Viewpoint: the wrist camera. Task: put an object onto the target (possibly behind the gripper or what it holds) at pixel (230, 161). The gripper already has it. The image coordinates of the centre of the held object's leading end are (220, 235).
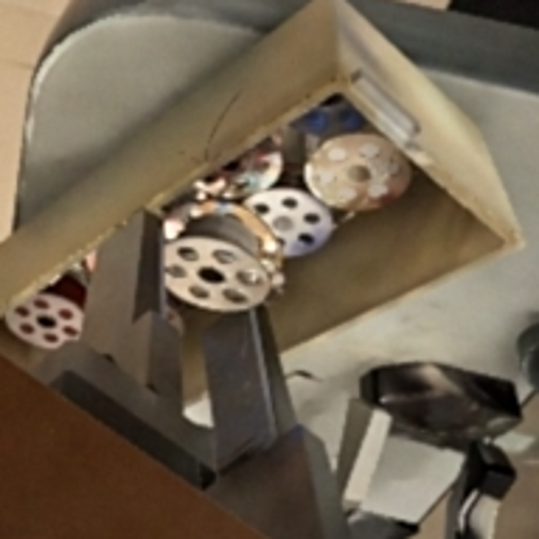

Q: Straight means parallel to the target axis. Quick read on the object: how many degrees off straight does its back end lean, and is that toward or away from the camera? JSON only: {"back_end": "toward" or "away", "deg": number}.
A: {"back_end": "away", "deg": 6}
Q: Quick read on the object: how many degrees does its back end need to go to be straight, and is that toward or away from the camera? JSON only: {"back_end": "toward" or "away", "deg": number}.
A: {"back_end": "toward", "deg": 6}
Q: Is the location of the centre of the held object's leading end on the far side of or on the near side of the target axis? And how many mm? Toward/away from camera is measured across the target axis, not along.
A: near side, 2.0 mm
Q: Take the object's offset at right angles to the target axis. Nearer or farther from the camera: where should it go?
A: farther
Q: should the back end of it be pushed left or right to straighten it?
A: right
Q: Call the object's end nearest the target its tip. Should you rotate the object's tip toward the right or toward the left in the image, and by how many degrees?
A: Toward the left, 6°
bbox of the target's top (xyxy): [180, 121, 281, 198]
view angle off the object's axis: 53 degrees
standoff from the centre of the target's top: 27.8 mm
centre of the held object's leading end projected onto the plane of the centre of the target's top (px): (229, 155)
